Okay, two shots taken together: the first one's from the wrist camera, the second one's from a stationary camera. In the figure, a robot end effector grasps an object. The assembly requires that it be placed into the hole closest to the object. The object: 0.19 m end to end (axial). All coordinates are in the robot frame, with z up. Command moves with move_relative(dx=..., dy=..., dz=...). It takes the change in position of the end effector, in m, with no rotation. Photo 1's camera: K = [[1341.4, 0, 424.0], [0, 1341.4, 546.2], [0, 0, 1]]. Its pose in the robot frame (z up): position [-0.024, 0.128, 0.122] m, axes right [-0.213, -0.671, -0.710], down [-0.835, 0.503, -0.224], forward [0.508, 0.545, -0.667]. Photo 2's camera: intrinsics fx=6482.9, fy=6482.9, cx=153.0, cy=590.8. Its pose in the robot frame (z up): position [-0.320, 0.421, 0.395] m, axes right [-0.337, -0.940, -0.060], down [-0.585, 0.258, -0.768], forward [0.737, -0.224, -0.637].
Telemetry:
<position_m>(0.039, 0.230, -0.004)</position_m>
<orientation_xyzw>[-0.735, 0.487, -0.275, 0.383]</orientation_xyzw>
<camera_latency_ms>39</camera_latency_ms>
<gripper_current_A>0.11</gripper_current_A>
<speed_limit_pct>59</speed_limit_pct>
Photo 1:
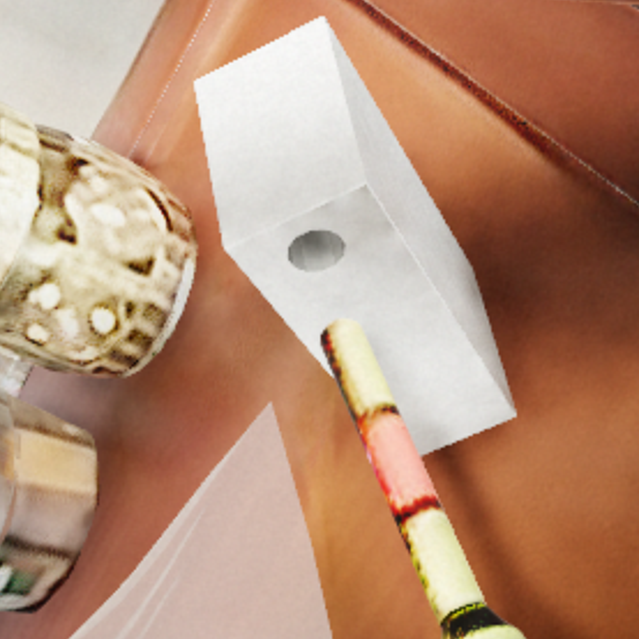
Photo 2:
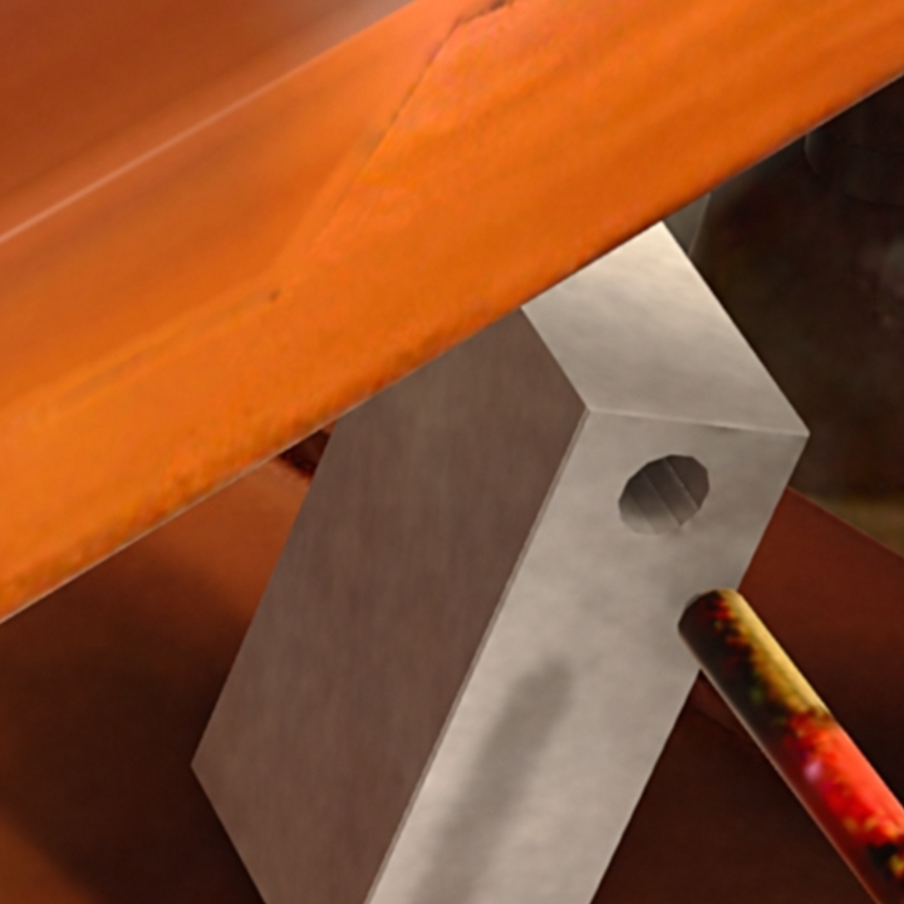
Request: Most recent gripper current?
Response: 0.11 A

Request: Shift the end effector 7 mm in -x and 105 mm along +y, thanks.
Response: move_relative(dx=-0.007, dy=0.105, dz=0.000)
